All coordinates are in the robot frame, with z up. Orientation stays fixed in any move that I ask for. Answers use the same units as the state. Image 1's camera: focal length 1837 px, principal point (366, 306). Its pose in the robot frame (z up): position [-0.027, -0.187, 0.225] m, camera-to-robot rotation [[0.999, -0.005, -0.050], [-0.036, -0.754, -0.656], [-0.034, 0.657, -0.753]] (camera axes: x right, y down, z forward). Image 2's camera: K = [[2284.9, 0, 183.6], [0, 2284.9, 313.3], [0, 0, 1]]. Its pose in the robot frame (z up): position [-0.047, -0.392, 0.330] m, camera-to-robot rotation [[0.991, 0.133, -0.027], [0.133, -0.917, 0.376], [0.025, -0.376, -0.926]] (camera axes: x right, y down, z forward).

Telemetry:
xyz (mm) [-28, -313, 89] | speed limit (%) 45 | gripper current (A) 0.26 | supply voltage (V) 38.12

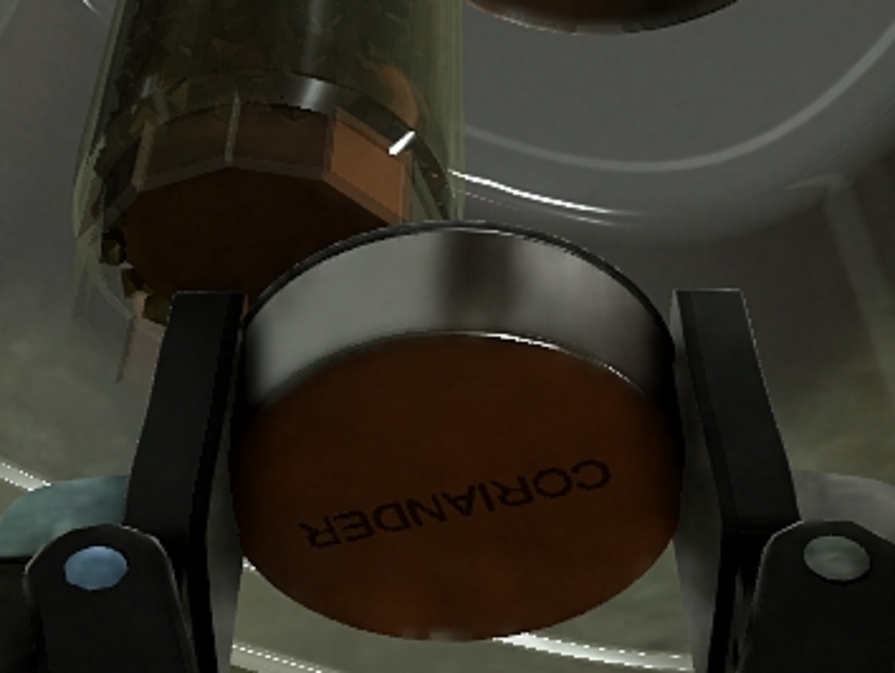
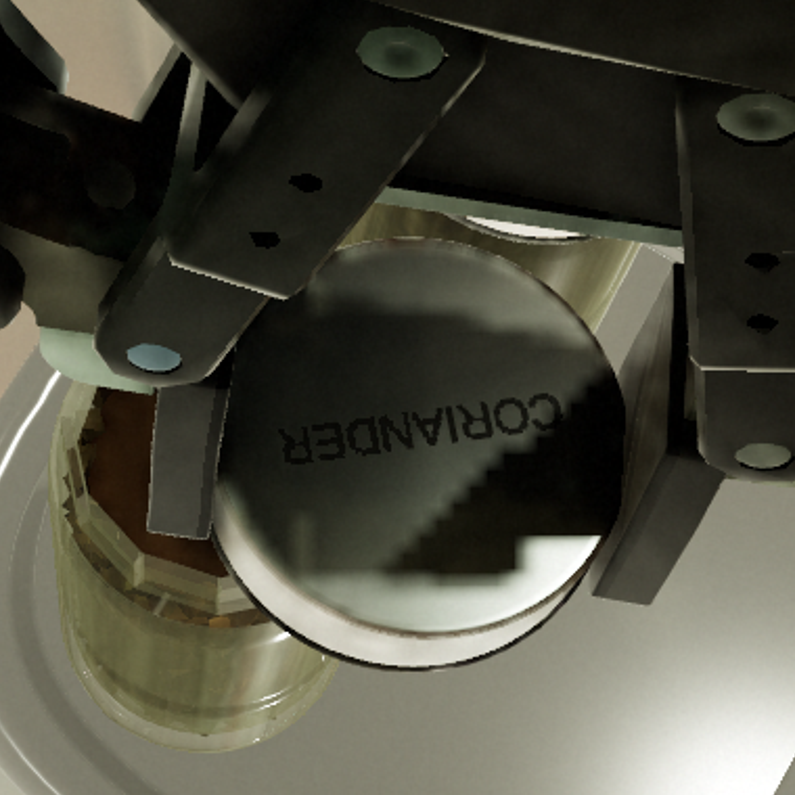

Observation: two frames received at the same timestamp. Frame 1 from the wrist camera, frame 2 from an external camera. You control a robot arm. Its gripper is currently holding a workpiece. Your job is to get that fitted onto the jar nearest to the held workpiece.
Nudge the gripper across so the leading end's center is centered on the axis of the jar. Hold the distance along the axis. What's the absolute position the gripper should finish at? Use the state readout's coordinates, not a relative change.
[-47, -308, 89]

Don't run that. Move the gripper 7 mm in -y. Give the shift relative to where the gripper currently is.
[0, -7, 0]
